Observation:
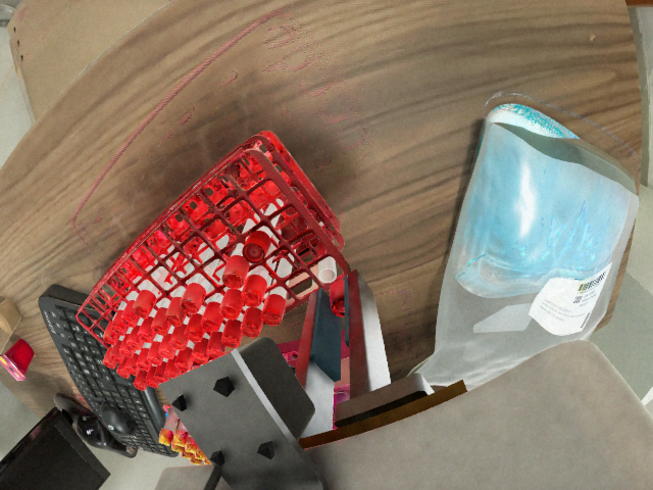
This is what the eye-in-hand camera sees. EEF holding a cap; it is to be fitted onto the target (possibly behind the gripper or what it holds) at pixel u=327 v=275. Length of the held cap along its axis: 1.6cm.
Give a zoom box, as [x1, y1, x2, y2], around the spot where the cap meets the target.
[270, 220, 380, 330]
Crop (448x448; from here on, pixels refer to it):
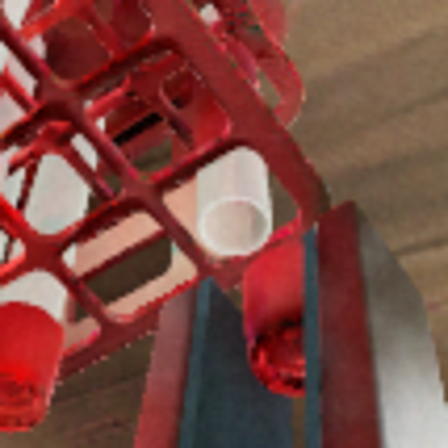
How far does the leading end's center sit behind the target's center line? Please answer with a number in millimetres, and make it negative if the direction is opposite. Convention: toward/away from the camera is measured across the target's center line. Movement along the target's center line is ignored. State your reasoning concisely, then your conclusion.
Leading end at (293, 283), target at (235, 226)
Gap along the axis ≈ 13.1 mm
Pushed straight on, it lands at (285, 230)
Its miss has a component of 9.2 px away from the viewer
Scale that way ≈ 5.46 px/mm
Offset = 9.2 / 5.46 = 1.7 mm
=> 1.7
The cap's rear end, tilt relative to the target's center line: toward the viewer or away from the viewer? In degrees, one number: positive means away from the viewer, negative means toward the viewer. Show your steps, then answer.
If it were straight, the cap would be seen about 38° from end-on
It's seen about 39° from end-on
Its rear end leans 39 - 38 = 1° away from the viewer, so its leading end points toward the viewer
=> 1
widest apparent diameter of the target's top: 76 px
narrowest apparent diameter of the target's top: 62 px
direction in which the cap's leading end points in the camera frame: [-0.03, -0.51, 0.86]
